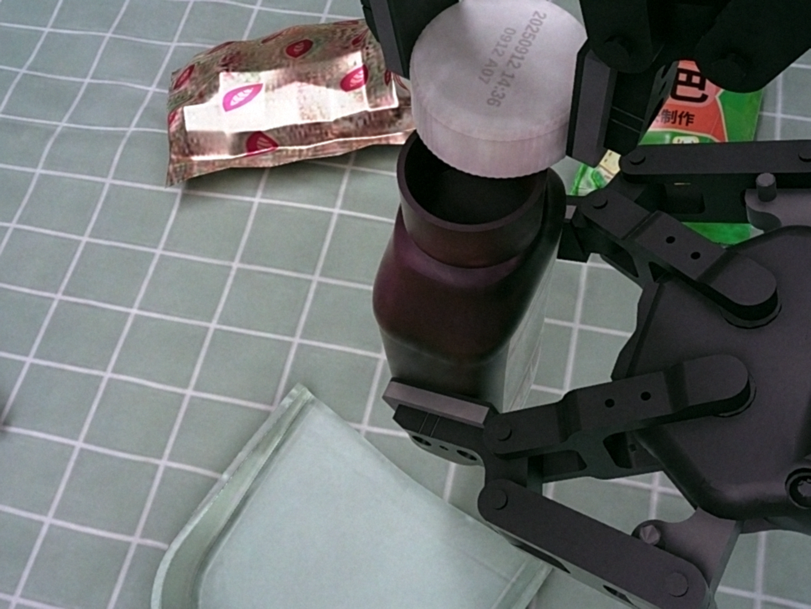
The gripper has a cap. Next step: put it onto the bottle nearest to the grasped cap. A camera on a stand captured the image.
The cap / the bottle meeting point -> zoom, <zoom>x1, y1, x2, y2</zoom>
<zoom>330, 0, 670, 340</zoom>
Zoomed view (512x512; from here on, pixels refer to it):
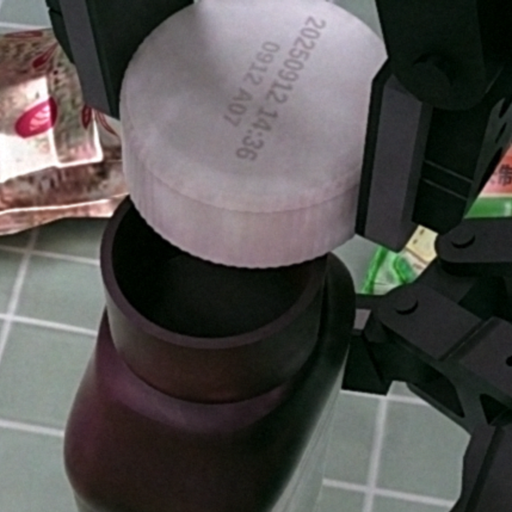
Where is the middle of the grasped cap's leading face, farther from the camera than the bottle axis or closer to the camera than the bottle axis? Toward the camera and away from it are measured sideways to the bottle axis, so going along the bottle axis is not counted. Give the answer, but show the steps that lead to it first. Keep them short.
Lower end at [256, 159], bottle at [212, 250]
Gap along the axis ≈ 3.4 mm
Pushed straight on, it lands at [255, 173]
Its miss has a component of 76.5 px farther from the camera
Scale that way ≈ 5.23 px/mm
Offset = 76.5 / 5.23 = 14.6 mm
=> farther
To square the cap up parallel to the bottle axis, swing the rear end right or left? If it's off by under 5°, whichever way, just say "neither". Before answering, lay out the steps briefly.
Lower end at [256, 159]
10 mm back along its center line: [259, 114]
If it were straight, that would be at [257, 115]
The difference has a component of 1.8 px right
At about 6.81 px/mm, that's 1.8 / 6.81 = 0.3 mm
Its rear end leans asin(0.3 / 10) = 2° that way, so its lower end points left
=> neither
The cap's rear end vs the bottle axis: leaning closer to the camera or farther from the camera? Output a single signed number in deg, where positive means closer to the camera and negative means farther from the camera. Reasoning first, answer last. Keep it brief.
If it were straight, the cap would be seen about 39° from end-on
It's seen about 40° from end-on
Its rear end leans 40 - 39 = 1° farther from the camera, so its lower end points closer to the camera
=> -1
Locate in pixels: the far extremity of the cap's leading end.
[255, 59]
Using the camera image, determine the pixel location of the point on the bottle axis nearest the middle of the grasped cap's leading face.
[212, 237]
